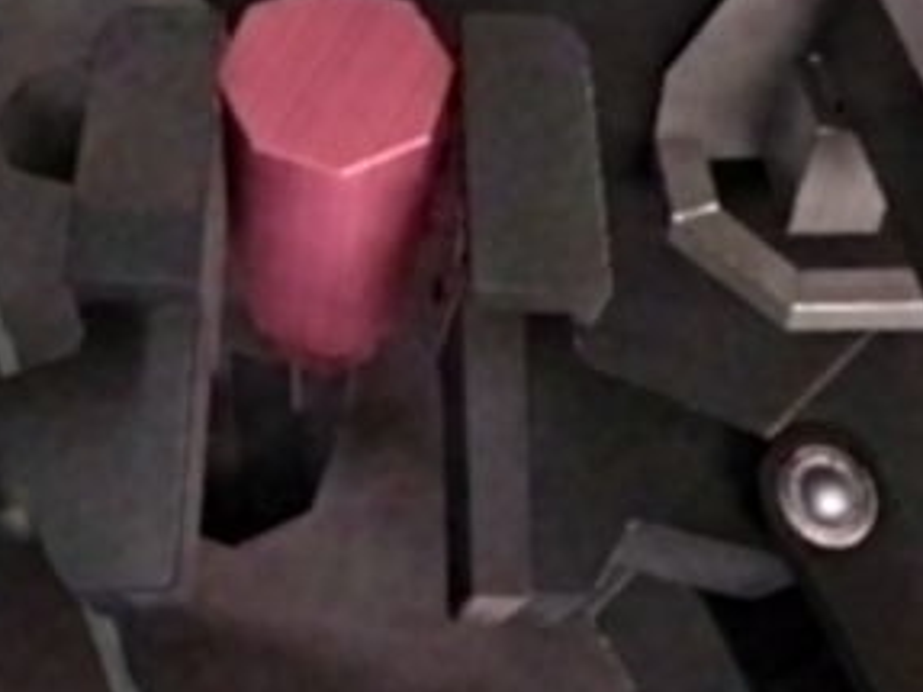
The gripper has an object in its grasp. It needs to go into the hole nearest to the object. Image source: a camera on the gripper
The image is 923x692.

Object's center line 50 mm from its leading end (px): x=332, y=131
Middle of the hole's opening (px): x=231, y=442

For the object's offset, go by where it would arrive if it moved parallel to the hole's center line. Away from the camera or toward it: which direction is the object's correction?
Toward the camera.

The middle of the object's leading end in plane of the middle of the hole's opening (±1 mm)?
Yes

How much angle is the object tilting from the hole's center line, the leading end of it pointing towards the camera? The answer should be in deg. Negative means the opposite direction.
-8.8

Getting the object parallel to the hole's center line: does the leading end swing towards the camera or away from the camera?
Towards

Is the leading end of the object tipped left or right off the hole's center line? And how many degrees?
Left, 0.1 degrees
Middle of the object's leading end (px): x=322, y=419
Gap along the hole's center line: 1 mm
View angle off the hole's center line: 29.4 degrees

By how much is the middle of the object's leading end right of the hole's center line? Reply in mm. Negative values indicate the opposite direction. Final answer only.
9

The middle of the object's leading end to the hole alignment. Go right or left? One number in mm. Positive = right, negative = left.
-9
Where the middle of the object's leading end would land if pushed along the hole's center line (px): x=322, y=423
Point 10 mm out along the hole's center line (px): x=226, y=385
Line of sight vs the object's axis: 21.4 degrees
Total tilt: 8.8 degrees
